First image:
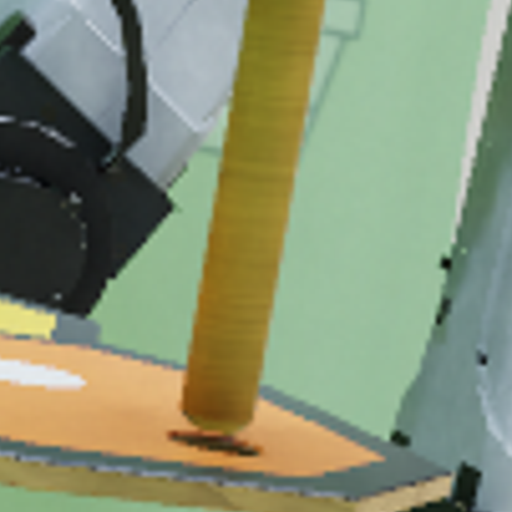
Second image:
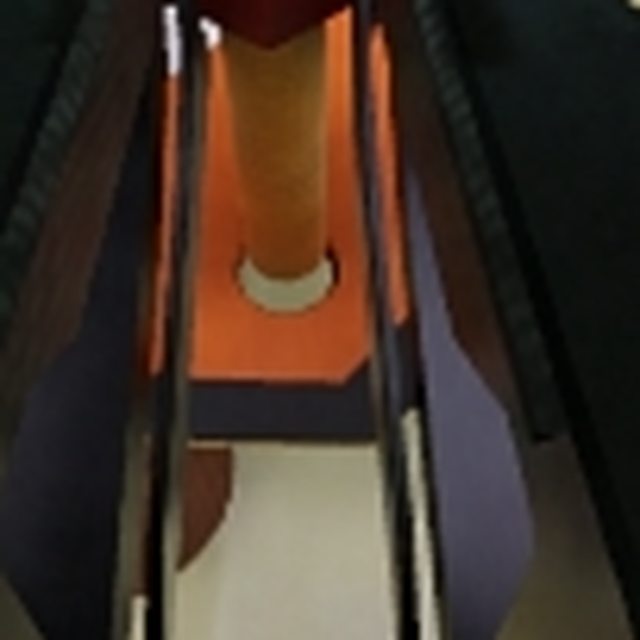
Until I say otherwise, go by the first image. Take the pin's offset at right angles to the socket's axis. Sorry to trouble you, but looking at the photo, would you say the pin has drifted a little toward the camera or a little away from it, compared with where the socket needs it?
away

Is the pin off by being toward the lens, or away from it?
Away from the lens, 2 mm.
